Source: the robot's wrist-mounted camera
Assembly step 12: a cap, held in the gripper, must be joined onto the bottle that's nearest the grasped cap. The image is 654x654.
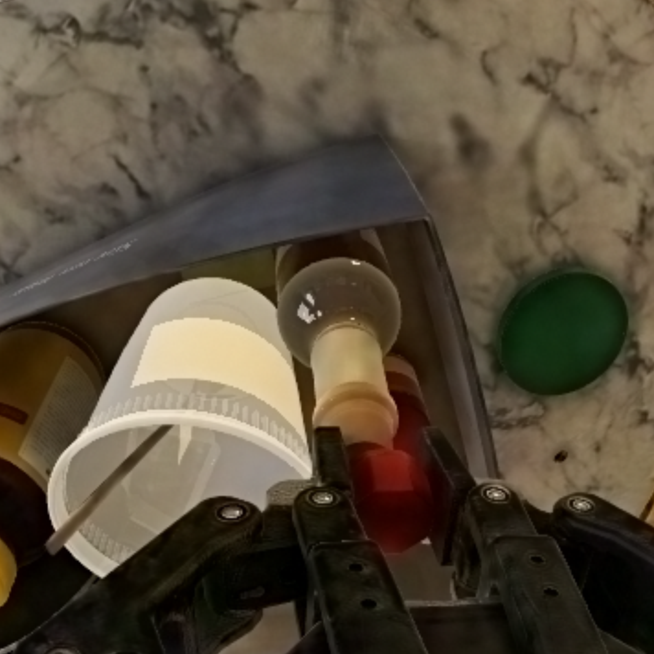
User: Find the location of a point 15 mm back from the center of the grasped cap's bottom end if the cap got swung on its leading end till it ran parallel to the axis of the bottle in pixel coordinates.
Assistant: (387, 525)
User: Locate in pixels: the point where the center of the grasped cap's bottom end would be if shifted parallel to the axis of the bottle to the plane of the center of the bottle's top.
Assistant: (374, 451)
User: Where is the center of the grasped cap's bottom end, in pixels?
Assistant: (380, 483)
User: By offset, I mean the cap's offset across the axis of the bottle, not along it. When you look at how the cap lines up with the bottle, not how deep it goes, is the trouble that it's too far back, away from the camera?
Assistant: No
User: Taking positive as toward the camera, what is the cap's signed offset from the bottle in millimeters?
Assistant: +4.4 mm
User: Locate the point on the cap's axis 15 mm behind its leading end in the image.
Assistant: (388, 525)
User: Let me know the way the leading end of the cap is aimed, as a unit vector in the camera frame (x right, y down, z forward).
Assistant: [0.00, -0.60, 0.80]
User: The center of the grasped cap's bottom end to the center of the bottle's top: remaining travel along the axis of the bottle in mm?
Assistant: 12.5 mm
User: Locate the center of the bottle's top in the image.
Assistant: (362, 465)
